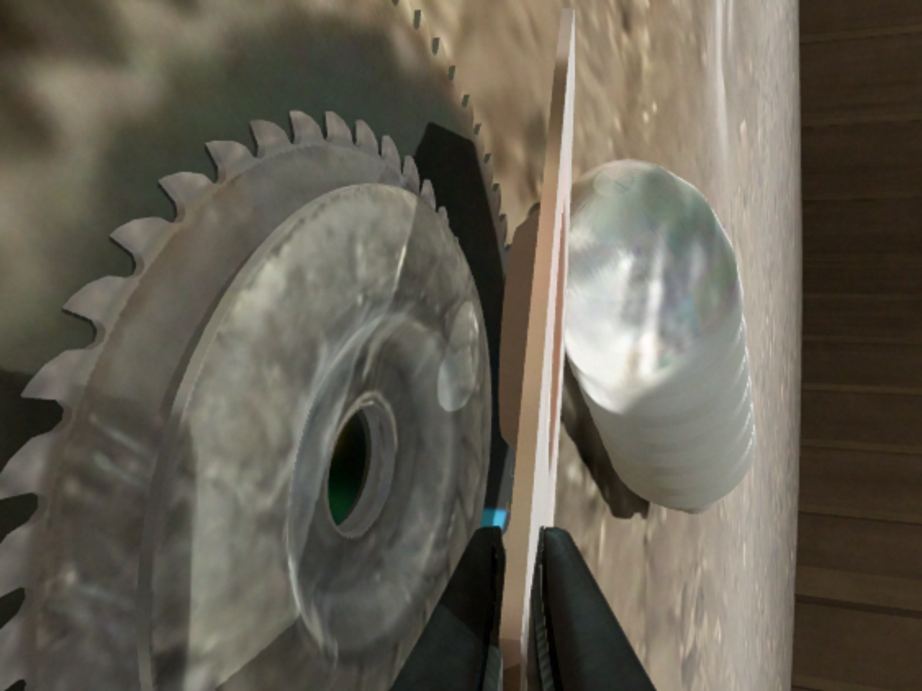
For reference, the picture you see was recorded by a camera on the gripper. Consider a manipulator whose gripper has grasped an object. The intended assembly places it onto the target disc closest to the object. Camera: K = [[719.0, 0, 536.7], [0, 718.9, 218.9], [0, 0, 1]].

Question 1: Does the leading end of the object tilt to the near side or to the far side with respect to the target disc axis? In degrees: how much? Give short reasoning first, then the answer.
Leading end at (512, 330)
10 mm back along its center line: (566, 333)
If it were straight, that would be at (564, 331)
The difference has a component of 4.3 px to the far side
At about 1.62 px/mm, that's 4.3 / 1.62 = 2.7 mm
Its back end leans asin(2.7 / 10) = 16° that way, so its leading end points to the near side
Answer: near side, 16°

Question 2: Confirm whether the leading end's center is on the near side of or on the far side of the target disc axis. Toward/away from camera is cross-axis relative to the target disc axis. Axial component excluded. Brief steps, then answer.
Leading end at (512, 330), target disc at (388, 454)
Gap along the axis ≈ 12.9 mm
Pushed straight on, it lands at (448, 328)
Its miss has a component of 47.5 px to the far side
Scale that way ≈ 2.66 px/mm
Offset = 47.5 / 2.66 = 17.9 mm
Answer: far side

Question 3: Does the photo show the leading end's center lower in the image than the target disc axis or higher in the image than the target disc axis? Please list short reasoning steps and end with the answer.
Leading end at (512, 330), target disc at (388, 454)
Gap along the axis ≈ 12.9 mm
Pushed straight on, it lands at (448, 328)
Its miss has a component of 128.3 px toward the top of the picture
Scale that way ≈ 5.92 px/mm
Offset = 128.3 / 5.92 = 21.7 mm
Answer: higher

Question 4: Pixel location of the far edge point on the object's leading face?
(520, 338)

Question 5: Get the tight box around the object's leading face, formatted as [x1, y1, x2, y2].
[497, 220, 523, 446]

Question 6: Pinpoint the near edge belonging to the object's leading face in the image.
(501, 319)

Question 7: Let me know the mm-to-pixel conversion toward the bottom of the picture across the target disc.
6.6

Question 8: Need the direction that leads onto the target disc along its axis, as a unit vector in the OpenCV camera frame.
[-0.95, 0.02, 0.32]
